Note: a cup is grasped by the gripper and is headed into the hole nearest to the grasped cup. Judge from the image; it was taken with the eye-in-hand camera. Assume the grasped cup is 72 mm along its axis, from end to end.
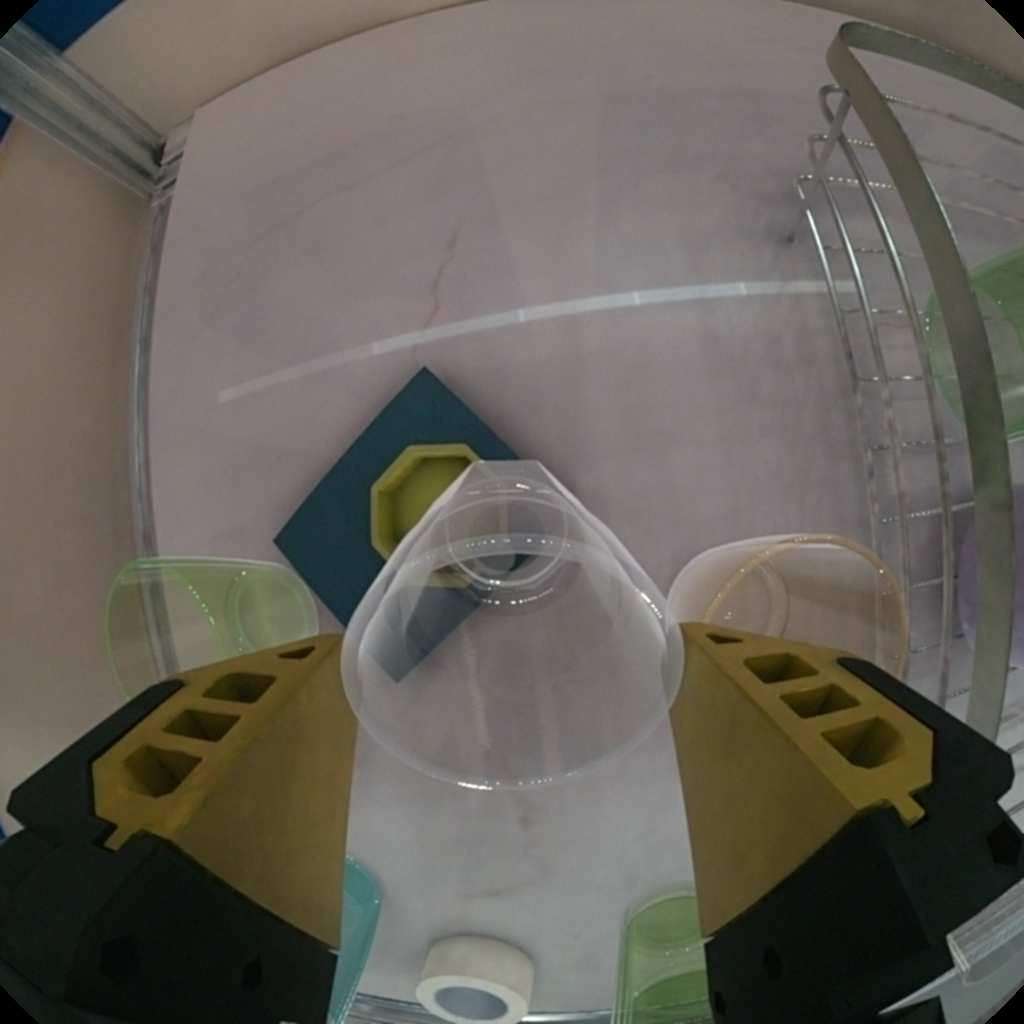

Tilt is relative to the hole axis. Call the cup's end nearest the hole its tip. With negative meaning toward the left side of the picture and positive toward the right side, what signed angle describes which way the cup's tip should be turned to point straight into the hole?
+8°

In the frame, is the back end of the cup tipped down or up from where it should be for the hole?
down

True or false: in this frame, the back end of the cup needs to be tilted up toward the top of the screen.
True

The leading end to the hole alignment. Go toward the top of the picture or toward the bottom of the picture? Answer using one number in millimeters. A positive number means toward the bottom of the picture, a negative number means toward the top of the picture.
-3
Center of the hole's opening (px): (436, 515)
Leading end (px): (506, 528)
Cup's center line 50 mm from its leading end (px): (510, 623)
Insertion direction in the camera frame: [0.13, -0.01, 0.99]
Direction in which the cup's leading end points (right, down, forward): [-0.03, -0.39, 0.92]
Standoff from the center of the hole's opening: 28 mm
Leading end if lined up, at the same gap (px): (411, 517)
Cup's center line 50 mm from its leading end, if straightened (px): (472, 538)
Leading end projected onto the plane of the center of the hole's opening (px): (517, 525)
